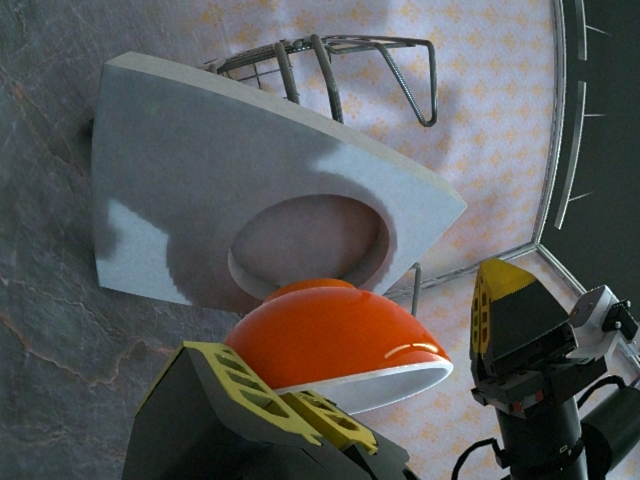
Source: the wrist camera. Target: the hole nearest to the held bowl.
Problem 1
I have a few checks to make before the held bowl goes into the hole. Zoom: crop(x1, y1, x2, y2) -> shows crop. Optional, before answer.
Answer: crop(110, 90, 460, 440)
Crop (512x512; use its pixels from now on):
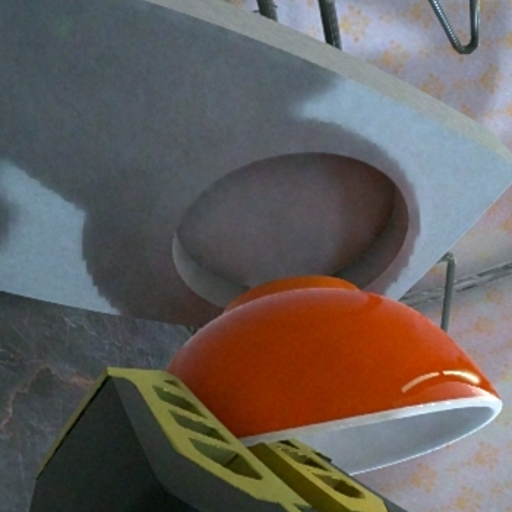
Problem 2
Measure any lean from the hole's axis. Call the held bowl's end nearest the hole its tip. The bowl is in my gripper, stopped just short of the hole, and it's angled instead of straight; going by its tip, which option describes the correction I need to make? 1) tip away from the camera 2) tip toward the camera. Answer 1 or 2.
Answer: 1
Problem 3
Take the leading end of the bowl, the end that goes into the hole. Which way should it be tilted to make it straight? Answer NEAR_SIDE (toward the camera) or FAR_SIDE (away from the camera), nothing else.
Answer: FAR_SIDE
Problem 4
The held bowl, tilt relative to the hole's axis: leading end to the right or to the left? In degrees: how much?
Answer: 1° right
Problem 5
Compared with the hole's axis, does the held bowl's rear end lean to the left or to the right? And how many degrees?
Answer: 1° left
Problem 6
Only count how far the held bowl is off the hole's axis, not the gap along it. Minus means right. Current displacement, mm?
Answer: 5.2 mm
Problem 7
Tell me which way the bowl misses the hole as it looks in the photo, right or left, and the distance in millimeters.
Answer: Left, 5.2 millimeters
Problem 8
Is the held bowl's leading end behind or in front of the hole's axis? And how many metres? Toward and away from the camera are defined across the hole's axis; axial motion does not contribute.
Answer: 0.0211 m behind
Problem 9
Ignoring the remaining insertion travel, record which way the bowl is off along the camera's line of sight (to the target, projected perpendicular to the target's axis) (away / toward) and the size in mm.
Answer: Away, 21.1 mm
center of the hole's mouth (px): (294, 250)
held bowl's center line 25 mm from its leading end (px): (304, 376)
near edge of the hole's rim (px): (277, 155)
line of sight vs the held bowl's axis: 62°
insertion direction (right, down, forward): [-0.19, -0.70, 0.69]
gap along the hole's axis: 0.0129 m
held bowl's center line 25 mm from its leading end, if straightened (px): (305, 374)
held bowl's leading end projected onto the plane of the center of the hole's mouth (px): (287, 286)
